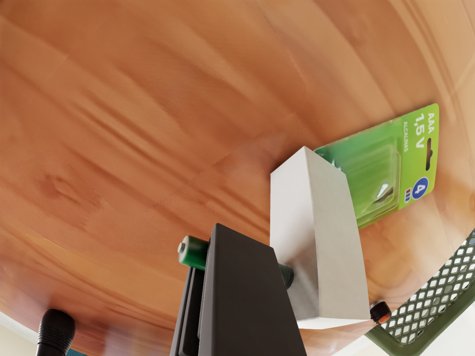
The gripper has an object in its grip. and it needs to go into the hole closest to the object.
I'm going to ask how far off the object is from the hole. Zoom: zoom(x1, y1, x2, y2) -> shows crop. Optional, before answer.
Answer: zoom(240, 230, 340, 330)
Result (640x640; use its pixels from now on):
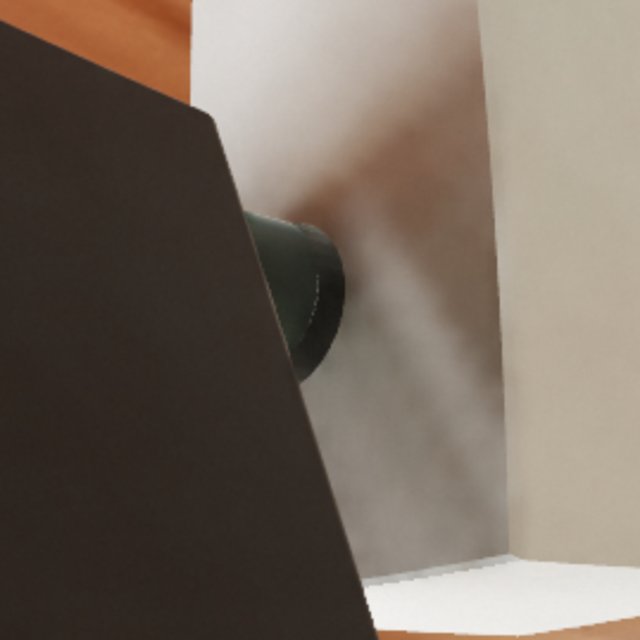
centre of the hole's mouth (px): (281, 308)
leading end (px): (269, 299)
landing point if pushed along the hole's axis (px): (275, 300)
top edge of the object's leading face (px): (290, 222)
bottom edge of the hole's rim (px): (256, 393)
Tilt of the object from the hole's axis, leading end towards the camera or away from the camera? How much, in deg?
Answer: 1° towards
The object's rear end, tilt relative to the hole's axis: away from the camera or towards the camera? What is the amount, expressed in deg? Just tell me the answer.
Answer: 1° away
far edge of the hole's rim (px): (228, 294)
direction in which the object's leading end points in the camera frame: [0.85, 0.39, 0.35]
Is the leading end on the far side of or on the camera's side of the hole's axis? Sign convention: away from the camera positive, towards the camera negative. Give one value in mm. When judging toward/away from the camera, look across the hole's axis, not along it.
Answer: +1
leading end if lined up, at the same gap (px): (275, 306)
